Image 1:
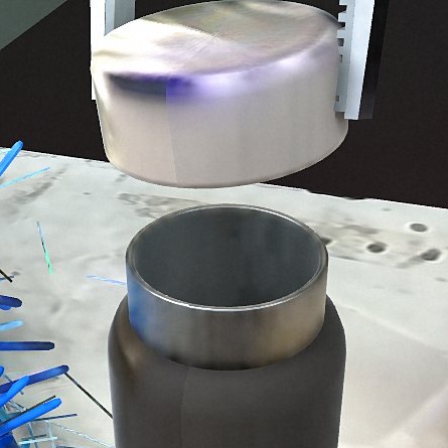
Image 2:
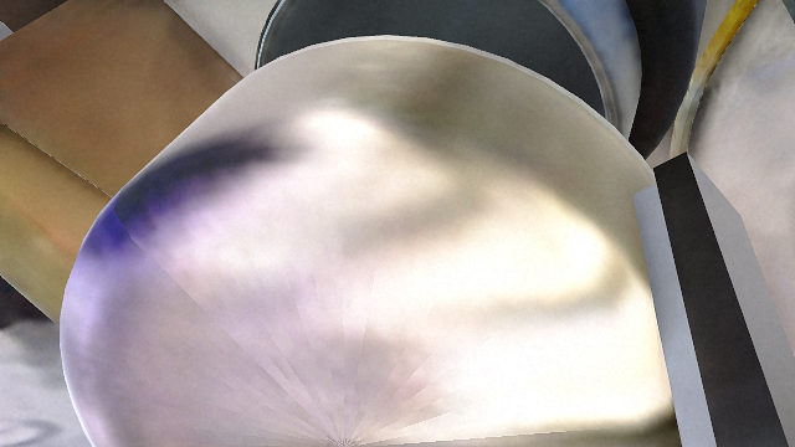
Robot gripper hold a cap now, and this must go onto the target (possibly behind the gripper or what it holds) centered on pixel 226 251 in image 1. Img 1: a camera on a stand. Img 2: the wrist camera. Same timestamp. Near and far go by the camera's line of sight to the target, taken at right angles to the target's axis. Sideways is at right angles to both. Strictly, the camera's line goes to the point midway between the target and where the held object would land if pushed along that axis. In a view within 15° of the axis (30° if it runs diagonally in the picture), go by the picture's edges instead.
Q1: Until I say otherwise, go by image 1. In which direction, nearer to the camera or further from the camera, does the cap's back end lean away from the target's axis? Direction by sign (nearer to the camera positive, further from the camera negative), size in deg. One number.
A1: 0

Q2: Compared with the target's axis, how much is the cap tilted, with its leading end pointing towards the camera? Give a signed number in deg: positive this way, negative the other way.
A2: 0

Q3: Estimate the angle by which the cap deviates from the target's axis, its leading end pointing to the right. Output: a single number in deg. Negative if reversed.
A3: 5

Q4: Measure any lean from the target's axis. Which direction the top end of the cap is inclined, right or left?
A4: It is inclined to the left.

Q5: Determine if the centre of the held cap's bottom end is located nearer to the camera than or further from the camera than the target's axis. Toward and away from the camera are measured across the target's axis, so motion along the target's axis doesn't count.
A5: Further
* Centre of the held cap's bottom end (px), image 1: (225, 131)
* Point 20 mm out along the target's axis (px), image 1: (226, 190)
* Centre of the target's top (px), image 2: (427, 128)
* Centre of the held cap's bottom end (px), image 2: (415, 294)
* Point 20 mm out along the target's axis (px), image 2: (383, 199)
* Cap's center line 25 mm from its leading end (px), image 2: (352, 430)
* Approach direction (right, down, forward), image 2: [0.32, -0.57, 0.76]
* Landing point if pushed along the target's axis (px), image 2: (482, 158)
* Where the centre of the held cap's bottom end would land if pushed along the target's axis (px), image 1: (225, 234)

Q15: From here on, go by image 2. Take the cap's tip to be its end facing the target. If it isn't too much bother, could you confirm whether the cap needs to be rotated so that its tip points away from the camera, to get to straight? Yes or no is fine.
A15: No

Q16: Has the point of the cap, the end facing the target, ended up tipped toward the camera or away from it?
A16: Away from it
